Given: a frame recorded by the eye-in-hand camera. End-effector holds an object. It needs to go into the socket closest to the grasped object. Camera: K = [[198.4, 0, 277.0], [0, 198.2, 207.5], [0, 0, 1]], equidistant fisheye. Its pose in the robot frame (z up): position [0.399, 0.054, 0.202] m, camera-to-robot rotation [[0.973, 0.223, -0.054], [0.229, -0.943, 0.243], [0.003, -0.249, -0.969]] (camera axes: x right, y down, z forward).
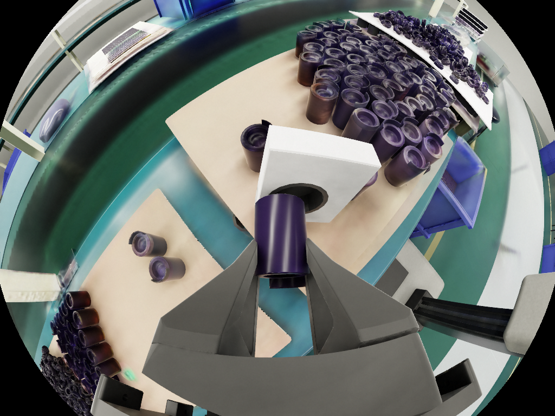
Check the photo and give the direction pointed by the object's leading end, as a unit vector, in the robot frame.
[-0.25, 0.95, -0.18]

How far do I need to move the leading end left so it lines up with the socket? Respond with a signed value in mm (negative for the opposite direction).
-11

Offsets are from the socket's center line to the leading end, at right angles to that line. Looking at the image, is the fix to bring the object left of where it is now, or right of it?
The fix is to bring it right.

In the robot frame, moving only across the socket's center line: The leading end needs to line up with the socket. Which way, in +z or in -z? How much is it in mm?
-z, 3 mm

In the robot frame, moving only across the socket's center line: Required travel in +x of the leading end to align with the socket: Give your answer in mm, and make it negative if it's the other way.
+11

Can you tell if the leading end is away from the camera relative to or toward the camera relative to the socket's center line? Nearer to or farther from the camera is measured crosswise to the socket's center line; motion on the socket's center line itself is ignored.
Toward

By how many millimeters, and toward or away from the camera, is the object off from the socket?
4 mm toward the camera.

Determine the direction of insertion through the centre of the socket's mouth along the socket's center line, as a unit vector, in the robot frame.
[-0.25, 0.94, -0.24]

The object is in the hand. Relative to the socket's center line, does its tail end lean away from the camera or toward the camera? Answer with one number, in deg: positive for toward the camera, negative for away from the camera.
-3

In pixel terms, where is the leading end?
(279,205)

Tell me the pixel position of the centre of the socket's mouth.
(297,201)

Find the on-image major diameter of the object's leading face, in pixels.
49 px

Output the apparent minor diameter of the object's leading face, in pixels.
22 px

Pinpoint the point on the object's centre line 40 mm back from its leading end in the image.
(281,270)

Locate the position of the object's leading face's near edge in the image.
(277,192)

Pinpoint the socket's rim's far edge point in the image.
(297,213)

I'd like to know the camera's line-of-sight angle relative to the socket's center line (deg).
60°

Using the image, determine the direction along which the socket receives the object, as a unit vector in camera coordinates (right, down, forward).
[-0.03, -0.88, 0.47]

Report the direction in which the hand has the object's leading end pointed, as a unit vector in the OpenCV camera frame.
[-0.03, -0.91, 0.42]

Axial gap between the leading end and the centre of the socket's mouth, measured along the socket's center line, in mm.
4 mm

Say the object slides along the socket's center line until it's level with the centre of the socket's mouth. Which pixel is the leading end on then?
(279,199)

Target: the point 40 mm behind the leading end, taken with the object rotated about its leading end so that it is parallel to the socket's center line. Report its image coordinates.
(282,269)

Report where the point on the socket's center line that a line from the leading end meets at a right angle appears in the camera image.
(297,206)
